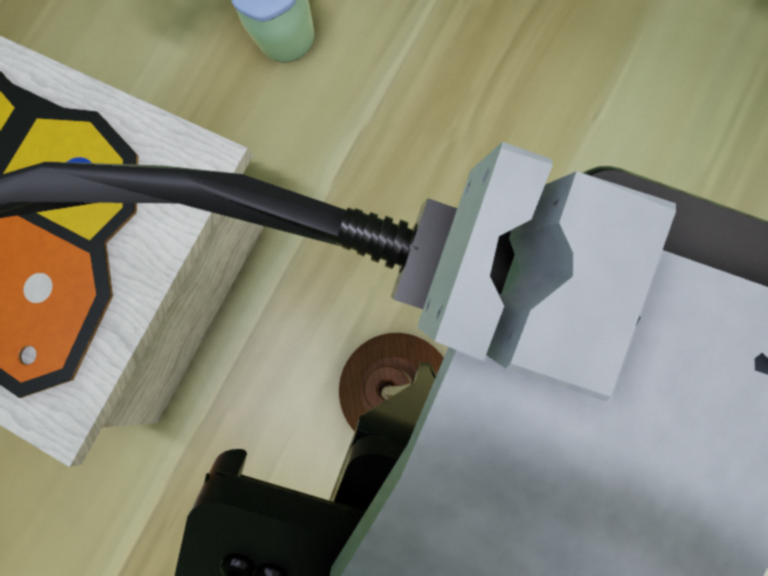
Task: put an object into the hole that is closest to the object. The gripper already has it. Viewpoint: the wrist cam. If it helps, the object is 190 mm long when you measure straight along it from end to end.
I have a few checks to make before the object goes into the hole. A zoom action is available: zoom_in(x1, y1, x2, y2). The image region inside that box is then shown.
zoom_in(340, 340, 440, 440)
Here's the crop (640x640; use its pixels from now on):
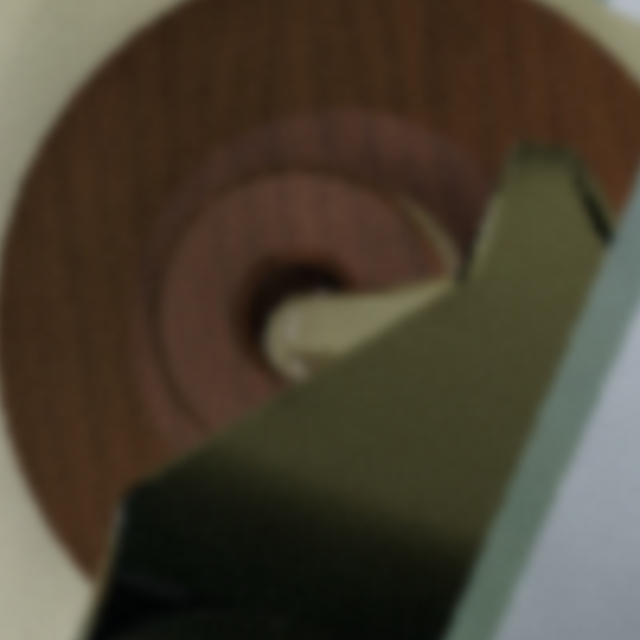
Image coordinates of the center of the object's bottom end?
(302, 338)
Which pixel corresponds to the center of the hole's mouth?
(299, 315)
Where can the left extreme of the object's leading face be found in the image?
(263, 338)
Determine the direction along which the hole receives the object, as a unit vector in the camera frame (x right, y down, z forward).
[0.11, 0.18, 0.98]
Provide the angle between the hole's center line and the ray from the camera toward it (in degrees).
6 degrees
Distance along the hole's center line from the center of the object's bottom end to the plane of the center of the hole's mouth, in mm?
Unclear when looking along the axis: about 0 to 11 mm. A side view would help.
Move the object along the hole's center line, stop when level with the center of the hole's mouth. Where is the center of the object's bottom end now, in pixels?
(304, 338)
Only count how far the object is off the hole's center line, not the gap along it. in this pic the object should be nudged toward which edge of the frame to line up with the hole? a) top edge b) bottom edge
a
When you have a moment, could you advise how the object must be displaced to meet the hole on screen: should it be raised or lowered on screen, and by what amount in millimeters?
Raised, 2.0 mm
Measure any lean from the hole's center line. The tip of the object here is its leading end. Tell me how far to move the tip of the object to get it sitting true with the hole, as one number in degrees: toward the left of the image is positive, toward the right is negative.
-13°
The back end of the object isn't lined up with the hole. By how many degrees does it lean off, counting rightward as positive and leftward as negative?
+13°
